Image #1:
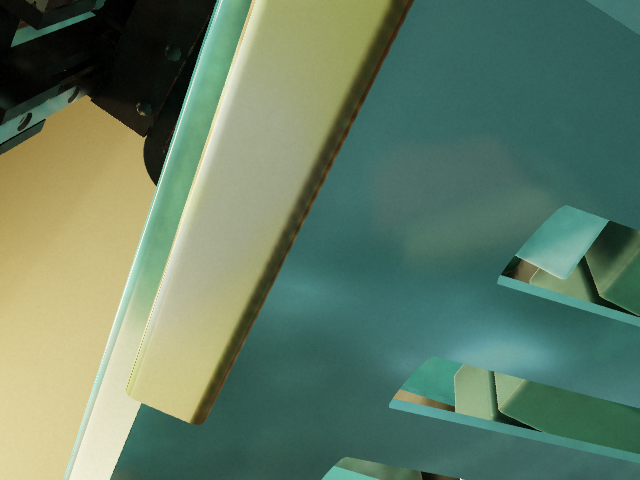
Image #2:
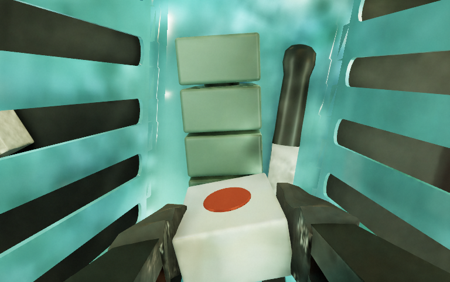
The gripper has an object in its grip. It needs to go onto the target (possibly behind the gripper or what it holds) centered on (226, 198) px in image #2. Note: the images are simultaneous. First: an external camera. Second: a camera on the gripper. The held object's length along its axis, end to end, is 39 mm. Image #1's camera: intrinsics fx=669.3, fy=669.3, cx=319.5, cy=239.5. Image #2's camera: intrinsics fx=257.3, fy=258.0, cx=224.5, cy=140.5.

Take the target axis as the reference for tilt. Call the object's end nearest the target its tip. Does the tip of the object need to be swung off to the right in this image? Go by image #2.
Yes.
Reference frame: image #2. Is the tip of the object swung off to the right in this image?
No.
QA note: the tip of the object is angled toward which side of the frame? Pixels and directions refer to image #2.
Left
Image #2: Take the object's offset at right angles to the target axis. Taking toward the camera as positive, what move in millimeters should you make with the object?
-3 mm
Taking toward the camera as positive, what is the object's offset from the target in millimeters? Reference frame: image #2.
3 mm
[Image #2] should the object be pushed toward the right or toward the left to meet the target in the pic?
toward the left
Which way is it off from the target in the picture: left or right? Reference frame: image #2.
Right
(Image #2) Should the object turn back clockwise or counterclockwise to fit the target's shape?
clockwise
